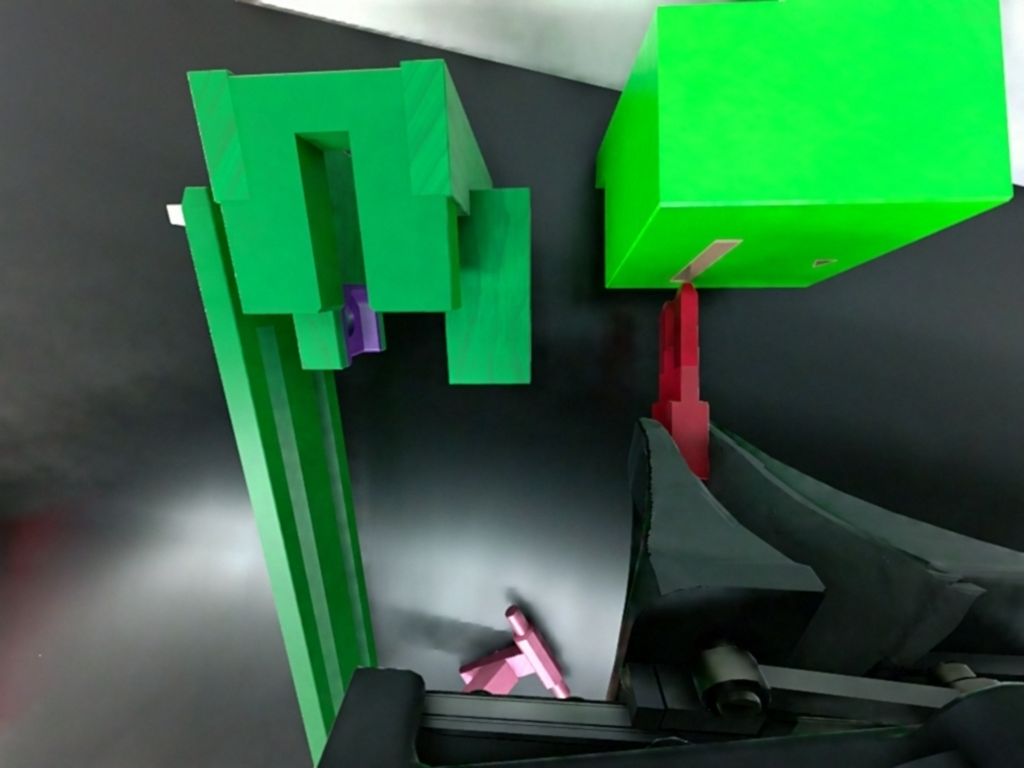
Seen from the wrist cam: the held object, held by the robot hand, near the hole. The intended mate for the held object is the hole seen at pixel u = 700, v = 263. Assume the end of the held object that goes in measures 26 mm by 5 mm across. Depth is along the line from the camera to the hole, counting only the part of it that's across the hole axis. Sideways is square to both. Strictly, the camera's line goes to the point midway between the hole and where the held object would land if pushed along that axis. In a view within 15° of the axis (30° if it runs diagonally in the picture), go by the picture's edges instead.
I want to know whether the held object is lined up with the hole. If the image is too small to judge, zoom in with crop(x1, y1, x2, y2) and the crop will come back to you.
crop(530, 100, 890, 460)
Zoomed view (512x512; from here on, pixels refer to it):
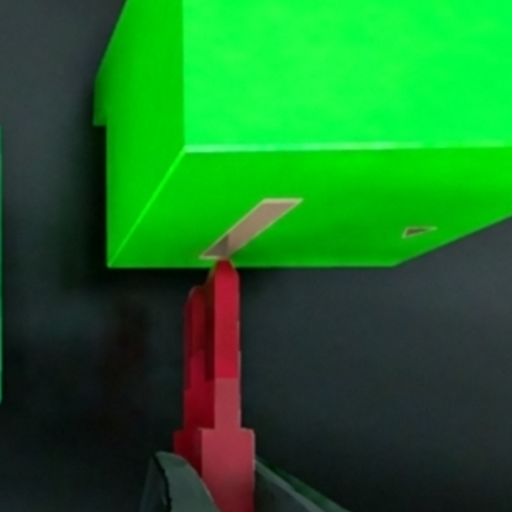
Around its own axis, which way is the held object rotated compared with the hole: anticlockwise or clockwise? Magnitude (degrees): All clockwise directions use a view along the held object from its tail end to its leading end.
anticlockwise, 7°
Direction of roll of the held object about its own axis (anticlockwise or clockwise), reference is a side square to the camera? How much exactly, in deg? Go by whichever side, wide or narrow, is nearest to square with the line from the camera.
clockwise, 15°
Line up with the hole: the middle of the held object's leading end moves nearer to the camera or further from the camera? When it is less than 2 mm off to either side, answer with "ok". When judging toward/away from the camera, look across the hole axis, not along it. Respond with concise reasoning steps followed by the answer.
Leading end at [208, 276], hole at [243, 232]
Gap along the axis ≈ 3.1 mm
Pushed straight in, it lands at [207, 263]
Its miss has a component of 25.6 px further from the camera
Scale that way ≈ 1.49 px/mm
Offset = 25.6 / 1.49 = 17.2 mm
=> nearer
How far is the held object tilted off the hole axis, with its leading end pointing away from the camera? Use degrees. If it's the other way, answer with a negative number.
1
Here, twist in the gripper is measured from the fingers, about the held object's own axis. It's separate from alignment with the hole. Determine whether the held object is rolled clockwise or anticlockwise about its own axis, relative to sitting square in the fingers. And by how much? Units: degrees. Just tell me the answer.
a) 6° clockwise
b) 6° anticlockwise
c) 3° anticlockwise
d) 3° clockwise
b
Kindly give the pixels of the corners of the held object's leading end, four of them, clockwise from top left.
[215, 258], [233, 257], [201, 291], [187, 291]
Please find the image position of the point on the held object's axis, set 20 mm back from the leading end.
[208, 361]
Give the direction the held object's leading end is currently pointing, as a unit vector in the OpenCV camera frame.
[0.02, -1.00, 0.07]
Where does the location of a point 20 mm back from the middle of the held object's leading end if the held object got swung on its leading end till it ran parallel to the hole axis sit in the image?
[209, 361]
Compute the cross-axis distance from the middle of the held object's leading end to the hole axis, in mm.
18.5 mm
